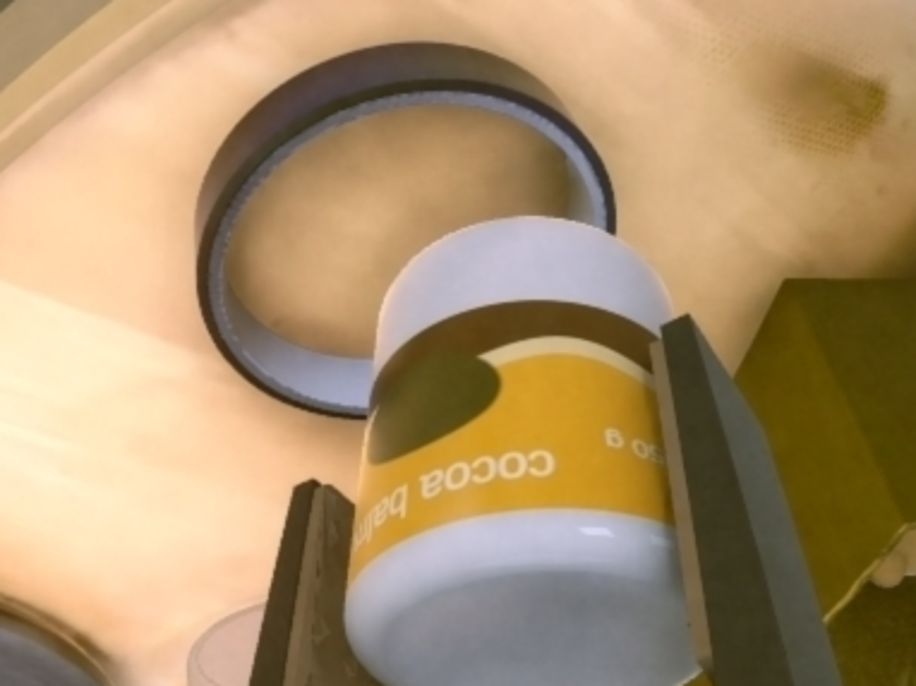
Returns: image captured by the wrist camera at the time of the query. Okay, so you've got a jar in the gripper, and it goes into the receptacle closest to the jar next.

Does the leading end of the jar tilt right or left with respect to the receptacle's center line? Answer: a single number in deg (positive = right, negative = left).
14.8
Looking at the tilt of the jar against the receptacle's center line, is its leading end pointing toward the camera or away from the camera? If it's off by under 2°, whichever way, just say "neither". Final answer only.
Away
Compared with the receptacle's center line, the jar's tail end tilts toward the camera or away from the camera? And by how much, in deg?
Toward, 4.4°
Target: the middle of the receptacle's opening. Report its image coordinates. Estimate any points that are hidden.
[414, 273]
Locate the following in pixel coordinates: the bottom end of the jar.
[526, 331]
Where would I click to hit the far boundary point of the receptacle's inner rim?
[466, 389]
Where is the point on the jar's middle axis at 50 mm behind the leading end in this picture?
[540, 589]
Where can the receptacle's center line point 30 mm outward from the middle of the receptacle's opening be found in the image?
[455, 390]
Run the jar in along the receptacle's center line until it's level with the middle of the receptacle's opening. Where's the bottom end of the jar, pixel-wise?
[491, 254]
